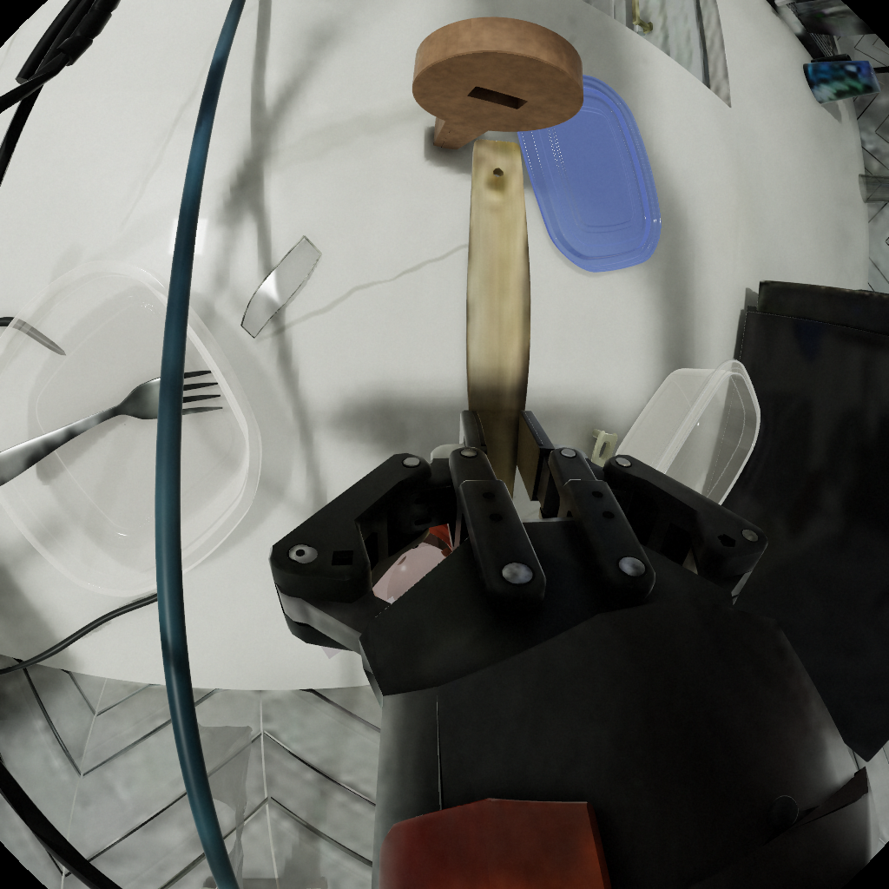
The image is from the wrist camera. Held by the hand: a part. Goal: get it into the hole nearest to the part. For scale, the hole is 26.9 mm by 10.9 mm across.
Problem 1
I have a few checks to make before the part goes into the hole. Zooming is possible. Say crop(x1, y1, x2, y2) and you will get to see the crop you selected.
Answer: crop(320, 20, 620, 320)
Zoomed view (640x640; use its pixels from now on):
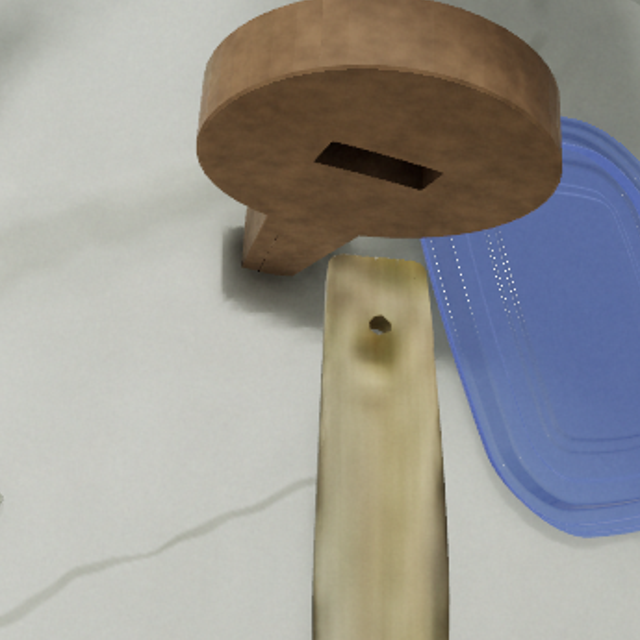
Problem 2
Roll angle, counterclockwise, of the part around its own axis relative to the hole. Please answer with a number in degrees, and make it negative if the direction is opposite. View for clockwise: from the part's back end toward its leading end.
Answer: 16.9
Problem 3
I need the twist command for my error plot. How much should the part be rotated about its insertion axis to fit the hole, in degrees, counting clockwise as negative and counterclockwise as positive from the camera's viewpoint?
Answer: -16.9°
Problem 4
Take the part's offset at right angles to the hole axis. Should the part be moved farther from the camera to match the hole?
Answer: No
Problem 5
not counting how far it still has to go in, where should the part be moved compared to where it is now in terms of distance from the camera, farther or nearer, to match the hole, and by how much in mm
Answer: nearer, 5 mm
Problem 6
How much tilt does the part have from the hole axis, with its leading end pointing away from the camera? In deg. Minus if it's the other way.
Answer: 11.0
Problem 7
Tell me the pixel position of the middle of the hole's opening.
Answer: (378, 166)
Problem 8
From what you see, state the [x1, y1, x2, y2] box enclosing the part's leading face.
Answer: [329, 250, 424, 276]
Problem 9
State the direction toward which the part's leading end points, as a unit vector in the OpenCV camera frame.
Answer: [0.06, -0.99, -0.11]
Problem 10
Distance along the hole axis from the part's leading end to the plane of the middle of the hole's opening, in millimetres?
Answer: 24 mm
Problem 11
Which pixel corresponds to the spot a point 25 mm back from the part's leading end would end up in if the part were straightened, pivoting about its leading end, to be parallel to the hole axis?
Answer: (371, 361)
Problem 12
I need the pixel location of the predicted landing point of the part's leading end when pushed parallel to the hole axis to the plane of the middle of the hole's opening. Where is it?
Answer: (380, 176)
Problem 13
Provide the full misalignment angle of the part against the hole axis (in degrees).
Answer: 11.1
